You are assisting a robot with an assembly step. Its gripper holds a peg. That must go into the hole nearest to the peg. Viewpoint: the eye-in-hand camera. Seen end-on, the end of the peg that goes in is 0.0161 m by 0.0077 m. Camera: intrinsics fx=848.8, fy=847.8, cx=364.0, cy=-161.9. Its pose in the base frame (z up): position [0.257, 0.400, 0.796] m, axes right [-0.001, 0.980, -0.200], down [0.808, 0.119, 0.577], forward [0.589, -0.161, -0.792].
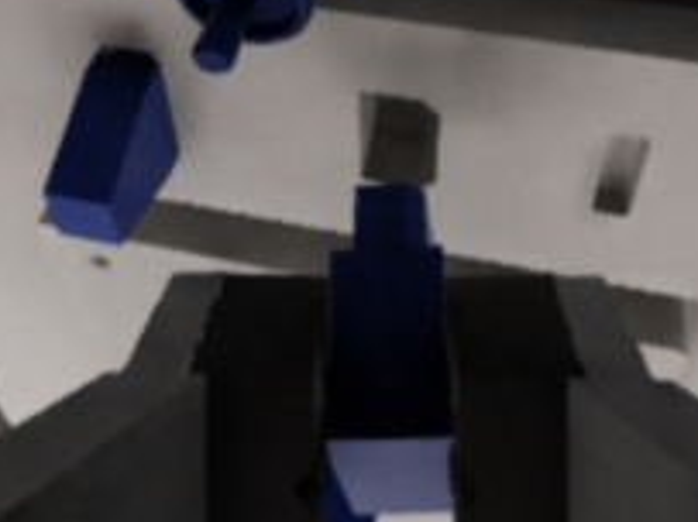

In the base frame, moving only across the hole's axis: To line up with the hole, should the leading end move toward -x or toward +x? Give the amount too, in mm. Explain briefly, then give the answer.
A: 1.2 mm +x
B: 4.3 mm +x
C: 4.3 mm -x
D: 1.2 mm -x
Move to the right ≈ -1.7 mm, along [0.08, 1.00, 0.00]
Move further from the camera ≈ 4.4 mm, along [1.00, -0.08, 0.00]
x: -1.7 × 0.08 + 4.4 × 1.0 = 4.3 mm
So: B

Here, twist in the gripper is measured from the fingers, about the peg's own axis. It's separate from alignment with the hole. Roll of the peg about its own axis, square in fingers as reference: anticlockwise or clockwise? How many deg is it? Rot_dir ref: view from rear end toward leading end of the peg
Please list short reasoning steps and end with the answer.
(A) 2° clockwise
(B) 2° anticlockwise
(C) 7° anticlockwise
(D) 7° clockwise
Across its leading end, its midline runs from (365, 222) to (430, 219)
Square in the fingers, that would run from (365, 220) to (430, 221)
So it's rolled about 7° anticlockwise
So: C

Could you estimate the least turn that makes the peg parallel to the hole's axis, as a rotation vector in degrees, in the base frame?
[10, -1, 0]

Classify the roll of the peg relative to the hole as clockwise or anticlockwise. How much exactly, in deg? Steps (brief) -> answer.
Across its leading end, its midline runs from (365, 222) to (430, 219)
Matched to the hole, that would run from (365, 220) to (430, 221)
So it's rolled about 8° anticlockwise
So: Anticlockwise, 8°

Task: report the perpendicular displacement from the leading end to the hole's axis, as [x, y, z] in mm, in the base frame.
[4.3, -2.1, 0.0]

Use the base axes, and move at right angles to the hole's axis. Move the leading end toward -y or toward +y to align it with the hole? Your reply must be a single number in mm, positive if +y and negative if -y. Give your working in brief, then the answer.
Move to the right ≈ -1.7 mm, along [0.08, 1.00, 0.00]
Move further from the camera ≈ 4.4 mm, along [1.00, -0.08, 0.00]
y: -1.7 × 1.0 + 4.4 × -0.08 = -2.1 mm
So: -2.1

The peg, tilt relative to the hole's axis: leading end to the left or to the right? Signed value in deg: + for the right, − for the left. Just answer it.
-10

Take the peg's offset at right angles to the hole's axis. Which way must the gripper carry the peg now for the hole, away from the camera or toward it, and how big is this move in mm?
Away from the camera, 4.4 mm.

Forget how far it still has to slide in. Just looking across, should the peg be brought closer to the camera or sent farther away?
farther away

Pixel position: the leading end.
(397, 220)

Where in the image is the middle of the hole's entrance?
(398, 144)

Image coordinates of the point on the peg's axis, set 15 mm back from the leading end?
(398, 359)

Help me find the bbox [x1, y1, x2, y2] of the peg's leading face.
[356, 182, 434, 256]

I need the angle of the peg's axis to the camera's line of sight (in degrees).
61°

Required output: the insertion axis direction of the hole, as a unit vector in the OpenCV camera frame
[0.20, -0.58, 0.79]

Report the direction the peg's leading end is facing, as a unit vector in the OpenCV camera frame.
[0.02, -0.60, 0.80]

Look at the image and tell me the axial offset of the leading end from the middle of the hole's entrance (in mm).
13.0 mm

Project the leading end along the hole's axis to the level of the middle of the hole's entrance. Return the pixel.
(414, 127)
